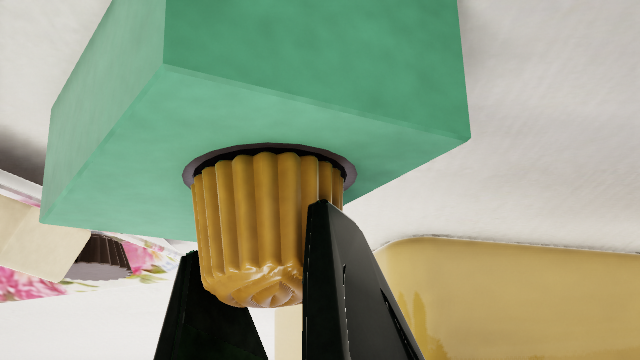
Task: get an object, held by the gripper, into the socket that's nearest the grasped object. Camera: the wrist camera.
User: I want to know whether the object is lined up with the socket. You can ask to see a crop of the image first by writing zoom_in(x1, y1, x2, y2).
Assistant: zoom_in(130, 30, 460, 360)
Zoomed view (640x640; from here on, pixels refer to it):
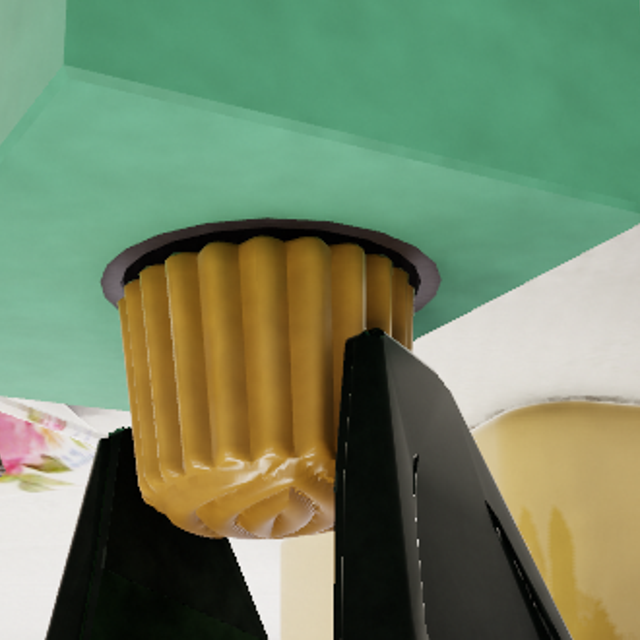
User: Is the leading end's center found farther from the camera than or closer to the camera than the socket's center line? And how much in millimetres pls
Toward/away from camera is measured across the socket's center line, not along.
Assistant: Closer, 2 mm
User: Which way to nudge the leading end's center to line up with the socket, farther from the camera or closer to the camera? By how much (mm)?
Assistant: Farther, 2 mm
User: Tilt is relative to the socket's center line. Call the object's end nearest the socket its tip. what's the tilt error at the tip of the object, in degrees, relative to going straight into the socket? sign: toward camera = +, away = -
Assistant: -2°
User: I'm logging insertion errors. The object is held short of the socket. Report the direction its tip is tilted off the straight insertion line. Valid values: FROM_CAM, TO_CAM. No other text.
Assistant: FROM_CAM
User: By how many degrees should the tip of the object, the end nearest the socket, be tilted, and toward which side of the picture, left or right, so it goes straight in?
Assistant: 2° to the right
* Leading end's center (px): [266, 297]
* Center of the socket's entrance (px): [271, 288]
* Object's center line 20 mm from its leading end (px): [276, 501]
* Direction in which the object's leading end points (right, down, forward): [-0.07, -0.93, 0.37]
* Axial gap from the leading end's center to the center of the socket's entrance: 2 mm
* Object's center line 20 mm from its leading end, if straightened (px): [267, 503]
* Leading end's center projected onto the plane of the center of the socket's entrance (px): [266, 280]
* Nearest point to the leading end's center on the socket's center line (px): [271, 304]
